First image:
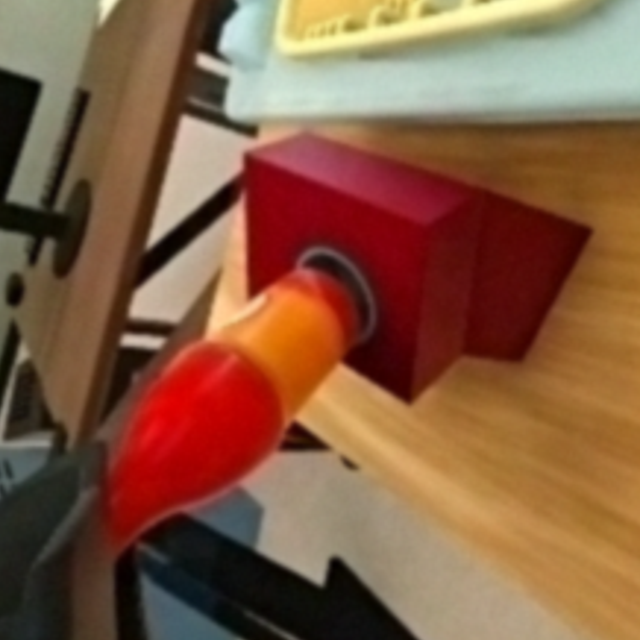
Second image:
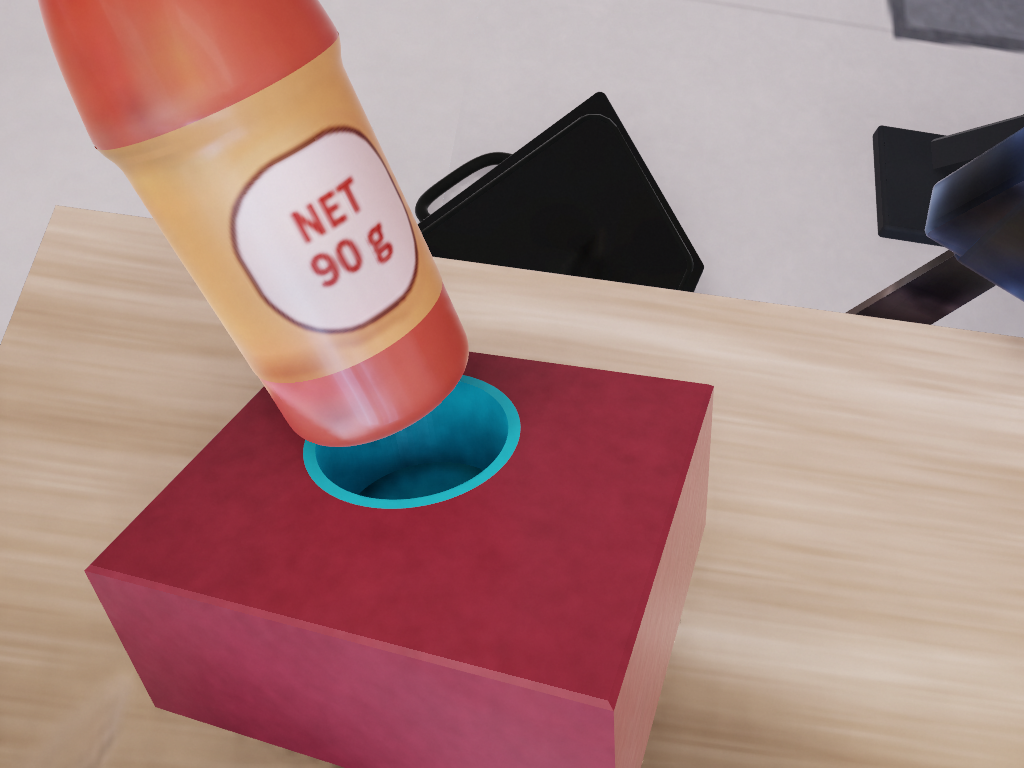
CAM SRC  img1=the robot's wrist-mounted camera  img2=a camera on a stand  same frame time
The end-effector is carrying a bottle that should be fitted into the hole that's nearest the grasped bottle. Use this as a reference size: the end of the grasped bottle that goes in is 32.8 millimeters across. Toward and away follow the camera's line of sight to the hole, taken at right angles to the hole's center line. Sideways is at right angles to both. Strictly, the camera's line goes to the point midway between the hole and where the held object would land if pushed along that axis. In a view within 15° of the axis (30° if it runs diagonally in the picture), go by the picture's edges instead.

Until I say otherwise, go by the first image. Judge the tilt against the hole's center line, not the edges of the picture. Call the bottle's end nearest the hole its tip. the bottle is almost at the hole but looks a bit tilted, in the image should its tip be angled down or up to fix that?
its tip should be angled down.
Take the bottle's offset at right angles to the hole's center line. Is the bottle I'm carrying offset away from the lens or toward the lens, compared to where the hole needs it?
It's offset toward the lens.
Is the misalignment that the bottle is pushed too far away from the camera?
No
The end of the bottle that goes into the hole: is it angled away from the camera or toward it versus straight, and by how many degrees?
Away from the camera, 14°
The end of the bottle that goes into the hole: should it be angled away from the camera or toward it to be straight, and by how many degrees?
Toward the camera, 14°
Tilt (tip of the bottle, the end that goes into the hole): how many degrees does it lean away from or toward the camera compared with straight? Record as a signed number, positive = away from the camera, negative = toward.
14°
